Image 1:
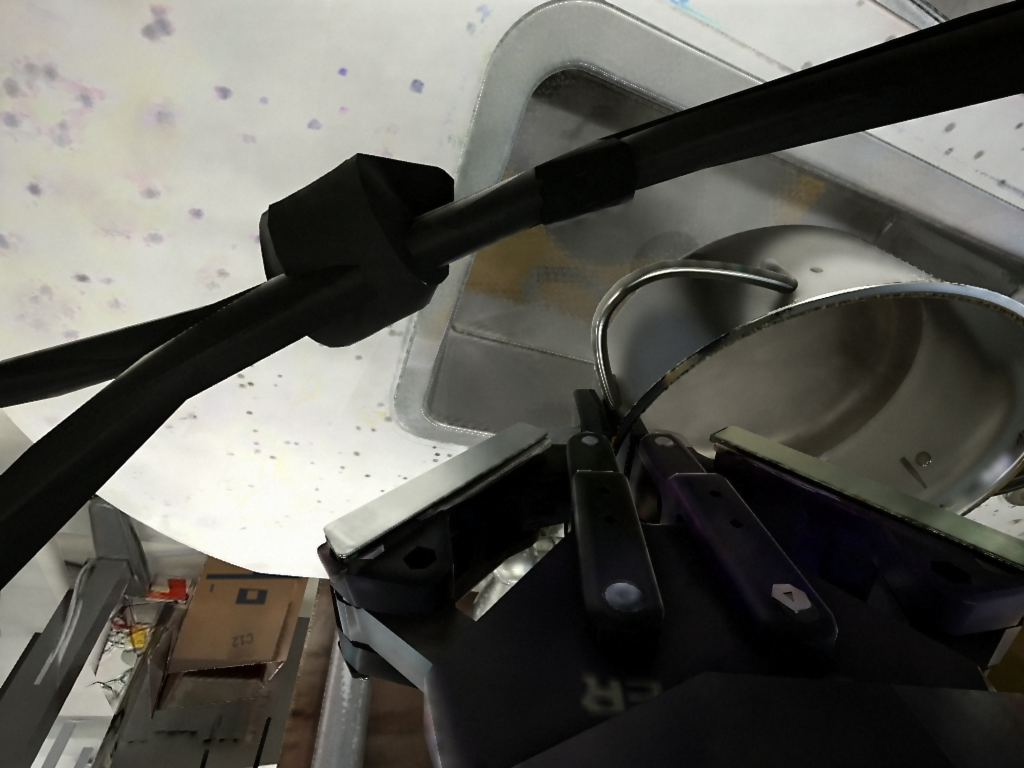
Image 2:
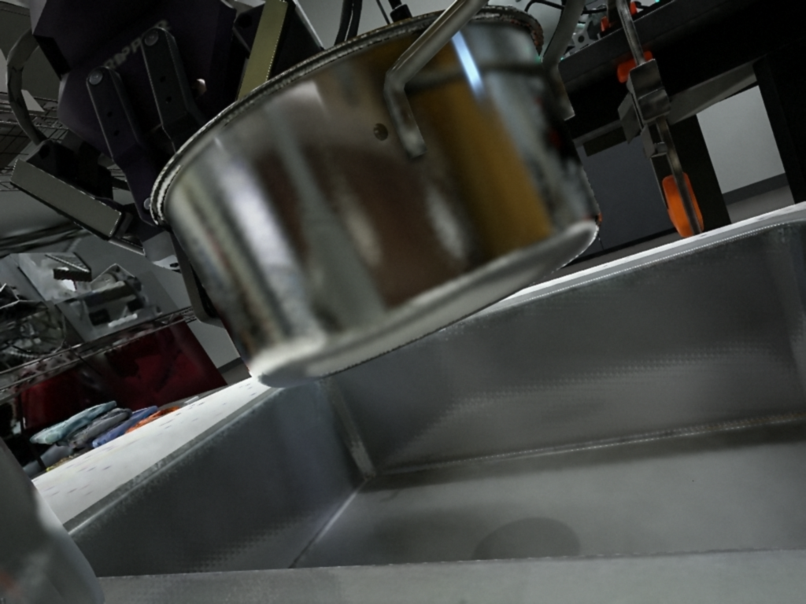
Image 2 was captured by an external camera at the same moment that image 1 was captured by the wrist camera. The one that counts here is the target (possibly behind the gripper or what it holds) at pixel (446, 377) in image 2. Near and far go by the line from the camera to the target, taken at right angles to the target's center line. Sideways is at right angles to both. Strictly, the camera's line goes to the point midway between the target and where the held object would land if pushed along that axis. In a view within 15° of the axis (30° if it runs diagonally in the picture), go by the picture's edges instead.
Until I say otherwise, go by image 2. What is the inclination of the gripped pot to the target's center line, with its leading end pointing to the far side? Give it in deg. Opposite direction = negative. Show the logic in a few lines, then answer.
If it were straight, the gripped pot would be seen about 81° from end-on
It's seen about 86° from end-on
Its back end leans 86 - 81 = 5° to the far side, so its leading end points to the near side
Answer: -5

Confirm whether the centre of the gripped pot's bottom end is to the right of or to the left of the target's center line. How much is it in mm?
3.3 mm right

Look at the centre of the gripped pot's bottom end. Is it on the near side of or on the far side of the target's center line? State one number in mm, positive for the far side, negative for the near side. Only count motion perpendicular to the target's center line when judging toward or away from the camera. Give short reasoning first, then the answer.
Image 2: leading end at [433, 318], target at [446, 377]
Image 1: leading end at [734, 359], target at [705, 352]
Let g be the gap along the axis, d the offset away from image 2's camera, and s the offset to the right in image 2
s ≈ 3.3 mm
In image 2 it looks 19.2 mm out along the axis: 0.96 g + 0.28 d = 19.2
In image 1 it looks 7.5 mm out along the axis: 0.73 g - 0.59 d + 0.34 s = 7.5
Solving: g = 17.0 mm, d = 10.2 mm
Answer: 10.2

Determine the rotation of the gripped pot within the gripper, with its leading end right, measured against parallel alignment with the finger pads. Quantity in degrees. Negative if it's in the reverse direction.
-2

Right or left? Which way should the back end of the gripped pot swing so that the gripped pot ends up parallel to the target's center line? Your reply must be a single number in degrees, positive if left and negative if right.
-3

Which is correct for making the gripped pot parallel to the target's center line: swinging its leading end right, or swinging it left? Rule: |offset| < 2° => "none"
left
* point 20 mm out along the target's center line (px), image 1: [723, 383]
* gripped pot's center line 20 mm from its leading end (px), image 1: [754, 390]
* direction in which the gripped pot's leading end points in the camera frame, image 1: [-0.01, -0.62, 0.78]
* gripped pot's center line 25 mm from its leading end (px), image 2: [401, 249]
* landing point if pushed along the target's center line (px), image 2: [452, 365]
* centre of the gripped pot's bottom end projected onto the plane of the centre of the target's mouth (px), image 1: [717, 333]
